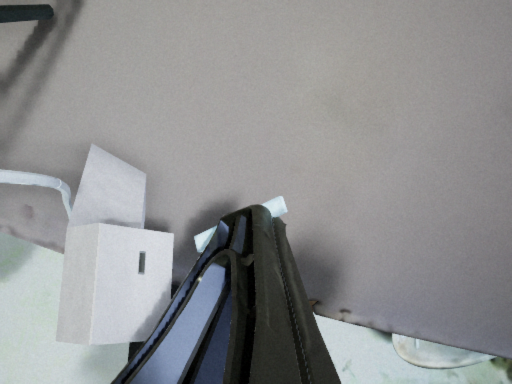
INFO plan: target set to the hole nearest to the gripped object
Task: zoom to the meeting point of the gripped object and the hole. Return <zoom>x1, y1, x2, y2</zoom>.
<zoom>110, 190, 220, 300</zoom>
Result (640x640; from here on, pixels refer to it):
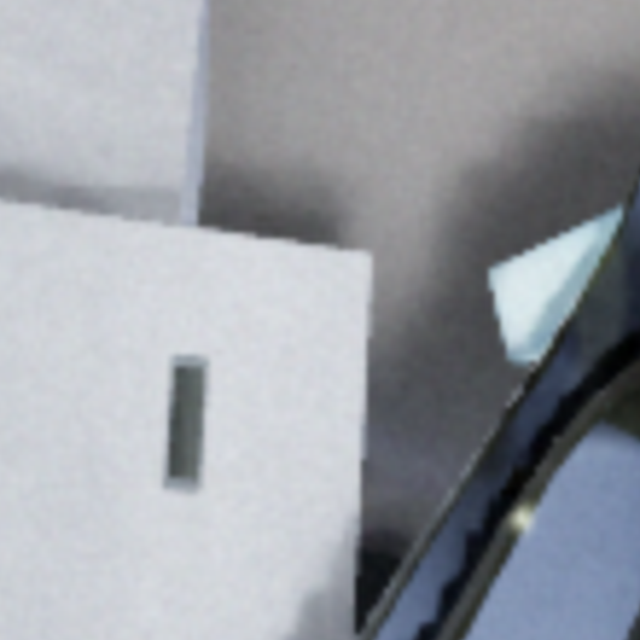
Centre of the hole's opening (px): (186, 423)
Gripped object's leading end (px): (506, 317)
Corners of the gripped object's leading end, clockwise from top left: (487, 270), (505, 271), (524, 365), (506, 365)
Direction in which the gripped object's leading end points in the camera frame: [-0.74, 0.38, 0.56]
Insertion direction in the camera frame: [-0.78, 0.14, 0.62]
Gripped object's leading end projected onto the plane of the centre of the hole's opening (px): (315, 335)
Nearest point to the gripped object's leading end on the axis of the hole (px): (378, 410)

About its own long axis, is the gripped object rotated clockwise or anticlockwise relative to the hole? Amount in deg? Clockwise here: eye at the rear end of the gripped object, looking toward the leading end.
Anticlockwise, 4°

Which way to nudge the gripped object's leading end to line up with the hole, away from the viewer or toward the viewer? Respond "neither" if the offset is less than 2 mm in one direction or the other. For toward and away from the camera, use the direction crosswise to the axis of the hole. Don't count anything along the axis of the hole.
Toward

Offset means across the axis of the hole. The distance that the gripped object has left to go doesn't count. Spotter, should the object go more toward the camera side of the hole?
Yes

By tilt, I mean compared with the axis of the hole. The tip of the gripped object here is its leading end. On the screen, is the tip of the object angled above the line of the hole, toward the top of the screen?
No

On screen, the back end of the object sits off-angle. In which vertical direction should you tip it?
Down
